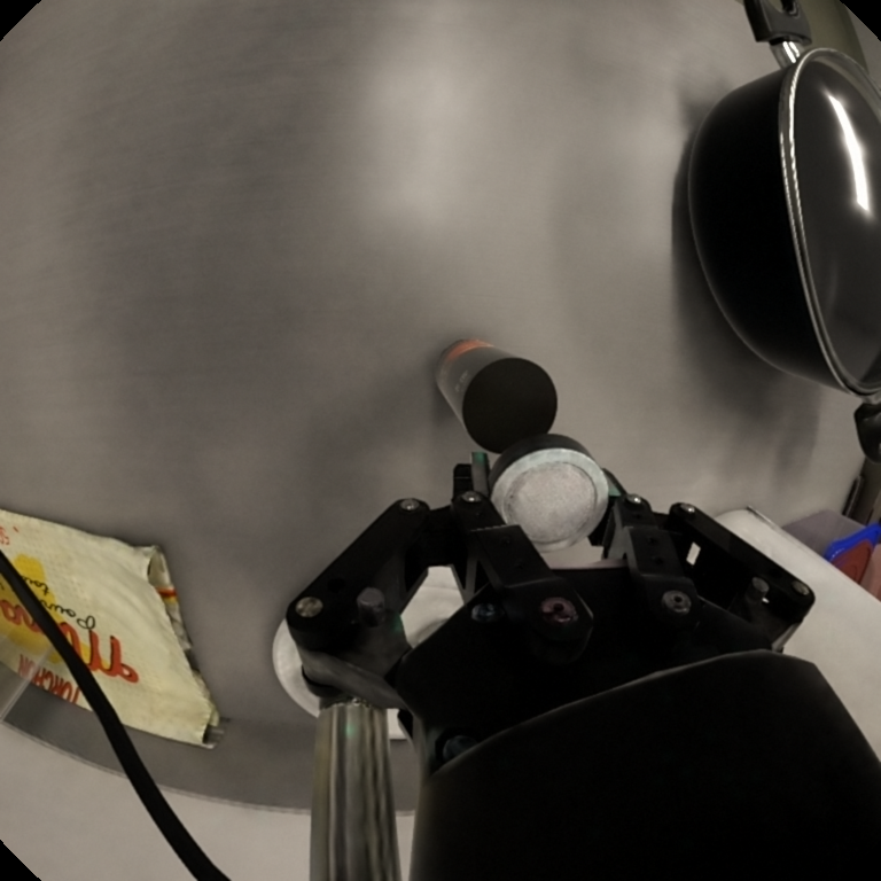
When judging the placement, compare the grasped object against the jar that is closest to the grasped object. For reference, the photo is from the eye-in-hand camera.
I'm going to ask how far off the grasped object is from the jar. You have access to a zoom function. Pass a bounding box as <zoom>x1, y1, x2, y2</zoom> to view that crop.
<zoom>410, 270, 690, 550</zoom>
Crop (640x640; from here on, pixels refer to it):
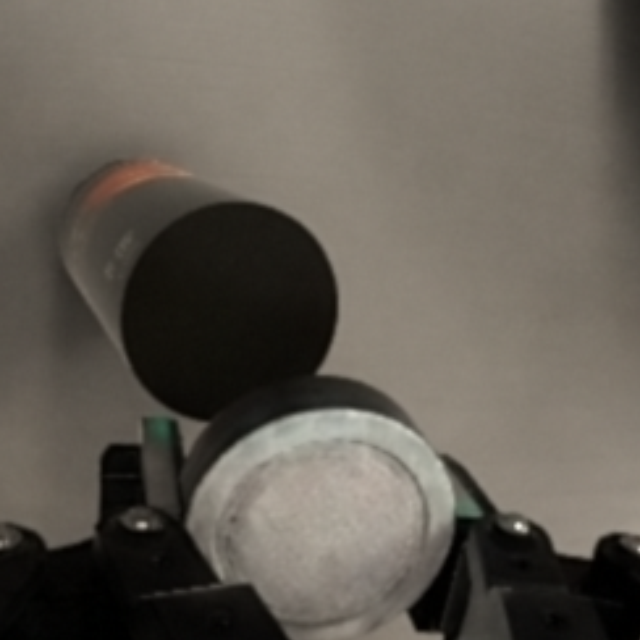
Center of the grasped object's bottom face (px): (306, 495)
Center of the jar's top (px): (233, 315)
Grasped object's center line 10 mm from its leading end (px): (319, 530)
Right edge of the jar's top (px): (339, 313)
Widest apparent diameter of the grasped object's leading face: 258 px
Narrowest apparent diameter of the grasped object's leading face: 219 px
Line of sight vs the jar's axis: 22°
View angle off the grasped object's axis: 32°
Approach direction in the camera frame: [-0.13, -0.32, 0.94]
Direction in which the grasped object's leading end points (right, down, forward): [0.03, -0.40, 0.92]
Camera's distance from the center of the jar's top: 16.4 cm
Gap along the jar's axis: 29 mm
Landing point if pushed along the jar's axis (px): (249, 427)
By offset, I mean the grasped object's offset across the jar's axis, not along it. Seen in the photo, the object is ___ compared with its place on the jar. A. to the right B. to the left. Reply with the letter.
A
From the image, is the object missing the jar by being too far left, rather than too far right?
No
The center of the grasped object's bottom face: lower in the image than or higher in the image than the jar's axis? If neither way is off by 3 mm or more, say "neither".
Lower
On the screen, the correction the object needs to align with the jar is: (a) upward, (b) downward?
(a) upward
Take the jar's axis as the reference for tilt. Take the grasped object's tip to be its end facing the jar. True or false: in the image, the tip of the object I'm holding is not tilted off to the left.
True
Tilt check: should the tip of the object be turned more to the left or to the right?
left
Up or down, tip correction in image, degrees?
Down 5°
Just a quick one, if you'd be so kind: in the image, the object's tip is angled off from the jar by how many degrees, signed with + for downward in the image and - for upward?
-5°
